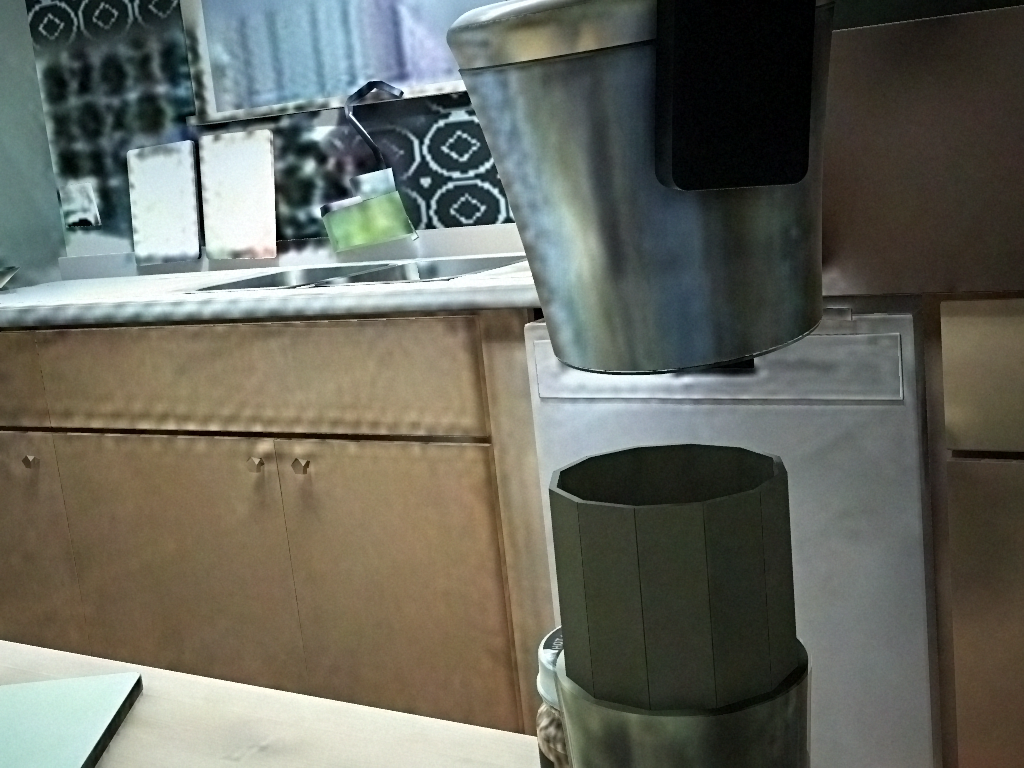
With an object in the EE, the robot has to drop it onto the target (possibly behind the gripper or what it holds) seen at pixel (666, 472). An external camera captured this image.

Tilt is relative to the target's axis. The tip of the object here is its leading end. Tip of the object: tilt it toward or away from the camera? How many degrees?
Toward, 6°
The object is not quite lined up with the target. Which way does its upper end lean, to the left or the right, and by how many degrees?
To the left, 4°
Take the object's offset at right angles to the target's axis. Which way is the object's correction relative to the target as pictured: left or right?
Left
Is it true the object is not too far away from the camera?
No
